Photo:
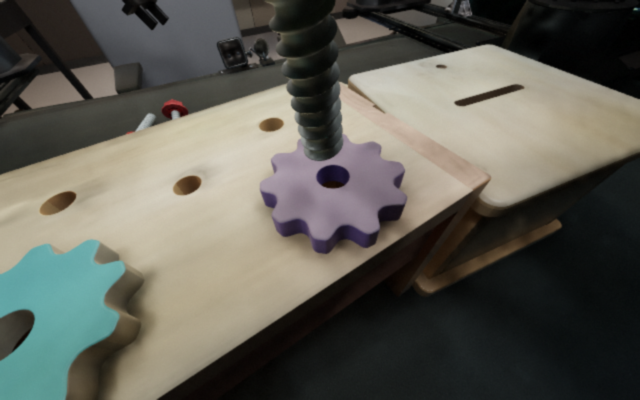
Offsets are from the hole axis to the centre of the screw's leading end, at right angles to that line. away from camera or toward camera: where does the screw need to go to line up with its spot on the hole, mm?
away from camera, 5.9 mm
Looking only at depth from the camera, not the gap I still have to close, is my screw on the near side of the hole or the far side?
It's on the near side.
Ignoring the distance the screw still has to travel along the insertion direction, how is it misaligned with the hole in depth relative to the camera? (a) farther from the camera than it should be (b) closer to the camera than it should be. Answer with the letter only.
b
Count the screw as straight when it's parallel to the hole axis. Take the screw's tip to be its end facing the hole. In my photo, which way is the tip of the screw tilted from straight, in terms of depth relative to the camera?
Away from the camera
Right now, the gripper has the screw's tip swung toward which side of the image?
Right
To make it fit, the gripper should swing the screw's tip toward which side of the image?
Left
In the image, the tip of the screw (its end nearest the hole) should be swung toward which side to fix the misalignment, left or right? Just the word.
left
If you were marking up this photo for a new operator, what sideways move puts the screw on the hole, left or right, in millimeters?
Right, 3.3 mm
